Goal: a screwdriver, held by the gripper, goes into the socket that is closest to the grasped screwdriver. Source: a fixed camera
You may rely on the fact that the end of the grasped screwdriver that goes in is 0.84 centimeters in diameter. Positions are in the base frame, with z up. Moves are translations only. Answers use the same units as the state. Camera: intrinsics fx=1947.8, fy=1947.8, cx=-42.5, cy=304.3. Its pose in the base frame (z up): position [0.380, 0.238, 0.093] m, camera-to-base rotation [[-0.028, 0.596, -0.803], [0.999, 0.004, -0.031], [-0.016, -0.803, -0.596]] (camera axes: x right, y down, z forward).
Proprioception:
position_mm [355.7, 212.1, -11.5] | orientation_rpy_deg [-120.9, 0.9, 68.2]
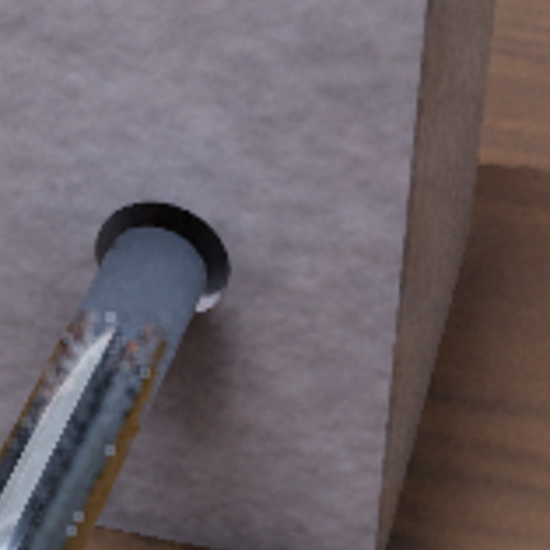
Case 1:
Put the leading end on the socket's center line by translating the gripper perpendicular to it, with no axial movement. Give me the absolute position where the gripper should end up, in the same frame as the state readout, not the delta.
[355.7, 212.0, -11.9]
